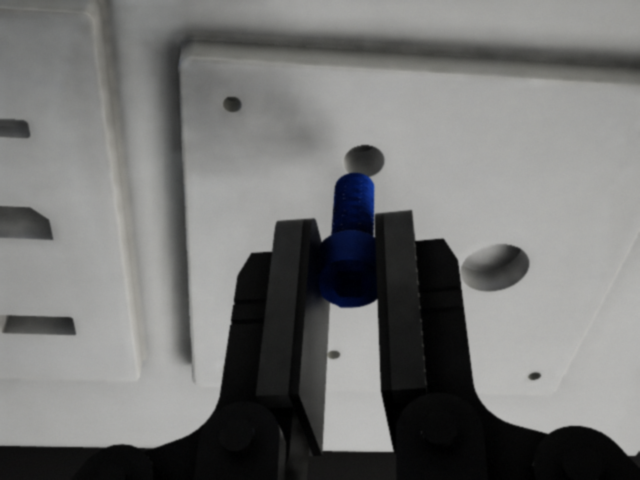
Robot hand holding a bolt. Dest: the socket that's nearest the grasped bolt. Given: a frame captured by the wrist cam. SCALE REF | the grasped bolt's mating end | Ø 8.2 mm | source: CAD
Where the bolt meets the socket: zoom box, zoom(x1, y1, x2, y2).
zoom(180, 10, 440, 270)
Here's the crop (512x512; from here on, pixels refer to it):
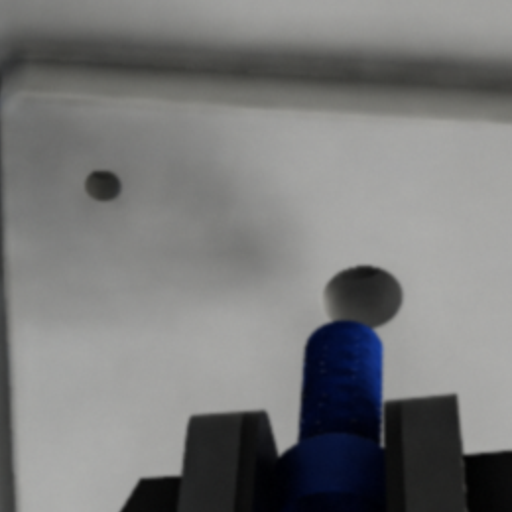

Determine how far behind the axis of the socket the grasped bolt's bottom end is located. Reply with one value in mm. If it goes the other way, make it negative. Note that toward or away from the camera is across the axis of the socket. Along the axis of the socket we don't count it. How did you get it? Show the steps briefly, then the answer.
Leading end at (343, 349), socket at (361, 299)
Gap along the axis ≈ 10.7 mm
Pushed straight in, it lands at (337, 287)
Its miss has a component of 15.1 px toward the viewer
Scale that way ≈ 7.06 px/mm
Offset = 15.1 / 7.06 = 2.1 mm
Answer: -2.1

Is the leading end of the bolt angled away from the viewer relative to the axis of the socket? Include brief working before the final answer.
If it were straight, the bolt would be seen about 41° from end-on
It's seen about 39° from end-on
Its back end leans 41 - 39 = 2° toward the viewer, so its leading end points away from the viewer
Answer: yes
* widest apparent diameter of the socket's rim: 80 px
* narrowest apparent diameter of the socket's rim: 62 px
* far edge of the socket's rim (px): (365, 330)
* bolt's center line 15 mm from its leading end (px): (339, 444)
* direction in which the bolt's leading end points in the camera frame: [0.06, -0.67, 0.74]
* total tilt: 6 degrees
